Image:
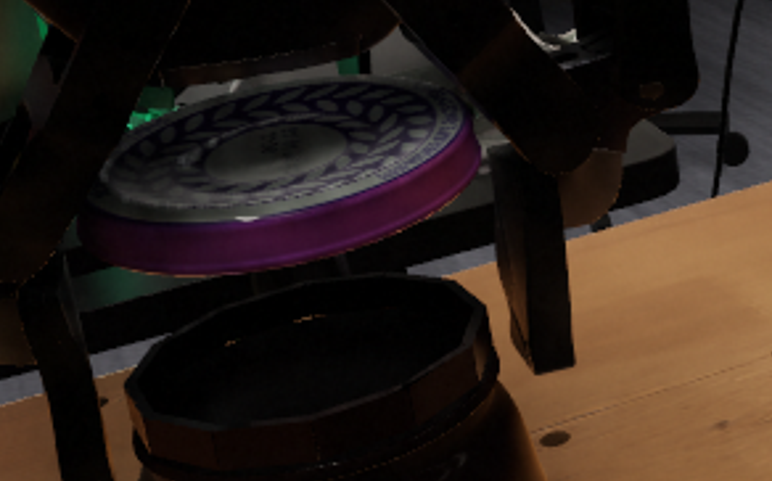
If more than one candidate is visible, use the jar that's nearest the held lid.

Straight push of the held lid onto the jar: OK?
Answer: Not yet. Tilt the held lid's back end 3.4° away from the viewer, pivoting on its leading end. Shift the held lid 1.2 mm to the left and 5.3 mm toward the viewer. Then guide it straight on.
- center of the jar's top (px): [307, 344]
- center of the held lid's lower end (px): [282, 187]
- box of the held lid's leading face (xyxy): [77, 112, 481, 277]
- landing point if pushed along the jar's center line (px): [311, 330]
